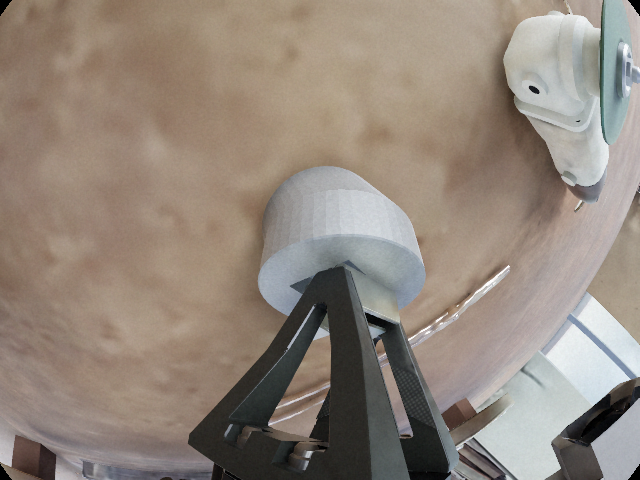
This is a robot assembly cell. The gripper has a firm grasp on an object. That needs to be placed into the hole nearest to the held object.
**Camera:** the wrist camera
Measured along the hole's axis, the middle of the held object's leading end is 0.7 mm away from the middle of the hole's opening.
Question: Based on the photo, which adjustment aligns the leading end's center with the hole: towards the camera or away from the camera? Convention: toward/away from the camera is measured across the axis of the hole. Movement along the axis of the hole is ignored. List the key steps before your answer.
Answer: Leading end at x=350, y=286, hole at x=342, y=292
Gap along the axis ≈ 0.7 mm
Pushed straight in, it lands at x=350, y=285
Its miss has a component of 6.3 px towards the camera
Scale that way ≈ 1.15 px/mm
Offset = 6.3 / 1.15 = 5.5 mm
Answer: away
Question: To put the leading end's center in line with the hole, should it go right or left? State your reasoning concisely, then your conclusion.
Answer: Leading end at x=350, y=286, hole at x=342, y=292
Gap along the axis ≈ 0.7 mm
Pushed straight in, it lands at x=350, y=285
Its miss has a component of 8.3 px right
Scale that way ≈ 2.22 px/mm
Offset = 8.3 / 2.22 = 3.7 mm
Answer: left
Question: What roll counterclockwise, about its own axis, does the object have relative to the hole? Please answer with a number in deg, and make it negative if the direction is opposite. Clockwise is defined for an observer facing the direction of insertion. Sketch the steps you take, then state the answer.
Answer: Across its leading end, its midline runs from x=331, y=296 to x=371, y=275
Matched to the hole, that would run from x=328, y=294 to x=374, y=277
So it's rolled about 11° counterclockwise
Answer: +11
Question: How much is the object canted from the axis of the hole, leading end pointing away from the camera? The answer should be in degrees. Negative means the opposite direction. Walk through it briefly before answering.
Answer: If it were straight, the object would be seen about 58° from end-on
It's seen about 59° from end-on
Its rear end leans 59 - 58 = 1° away from the camera, so its leading end points towards the camera
Answer: -1
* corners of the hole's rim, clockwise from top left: x=288, y=285, x=348, y=259, x=391, y=296, x=337, y=315
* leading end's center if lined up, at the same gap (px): x=342, y=293
